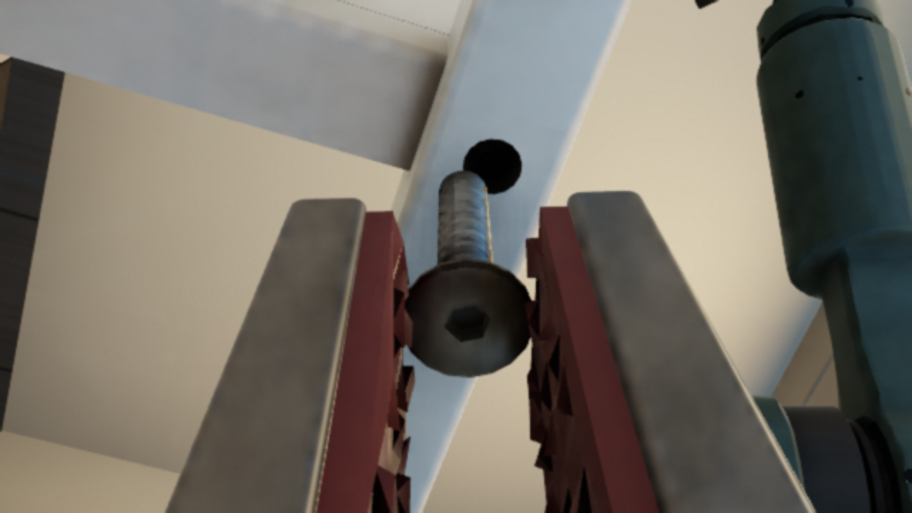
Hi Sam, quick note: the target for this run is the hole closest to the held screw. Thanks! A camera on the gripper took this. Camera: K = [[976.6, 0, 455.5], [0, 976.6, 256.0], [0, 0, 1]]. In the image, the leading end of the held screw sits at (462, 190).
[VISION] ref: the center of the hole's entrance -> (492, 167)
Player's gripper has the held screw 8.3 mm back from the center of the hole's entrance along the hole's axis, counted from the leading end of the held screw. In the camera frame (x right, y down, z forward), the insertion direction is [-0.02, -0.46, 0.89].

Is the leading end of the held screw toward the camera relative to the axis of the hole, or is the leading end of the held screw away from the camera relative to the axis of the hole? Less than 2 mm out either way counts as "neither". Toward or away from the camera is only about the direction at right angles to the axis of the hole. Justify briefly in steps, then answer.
Leading end at (462, 190), hole at (492, 167)
Gap along the axis ≈ 8.3 mm
Pushed straight in, it lands at (461, 159)
Its miss has a component of 10.2 px toward the camera
Scale that way ≈ 8.67 px/mm
Offset = 10.2 / 8.67 = 1.2 mm
Answer: neither

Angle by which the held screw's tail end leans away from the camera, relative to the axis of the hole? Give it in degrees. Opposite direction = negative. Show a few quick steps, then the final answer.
If it were straight, the held screw would be seen about 23° from end-on
It's seen about 23° from end-on
Its tail end leans 23 - 23 = 0°
Answer: 0

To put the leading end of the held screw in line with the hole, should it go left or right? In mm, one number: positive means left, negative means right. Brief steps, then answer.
Leading end at (462, 190), hole at (492, 167)
Gap along the axis ≈ 8.3 mm
Pushed straight in, it lands at (461, 159)
Its miss has a component of 30.5 px left
Scale that way ≈ 9.31 px/mm
Offset = 30.5 / 9.31 = 3.3 mm
Answer: -3.3
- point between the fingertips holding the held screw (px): (467, 304)
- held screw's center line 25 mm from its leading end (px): (467, 317)
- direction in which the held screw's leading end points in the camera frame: [-0.01, -0.45, 0.89]
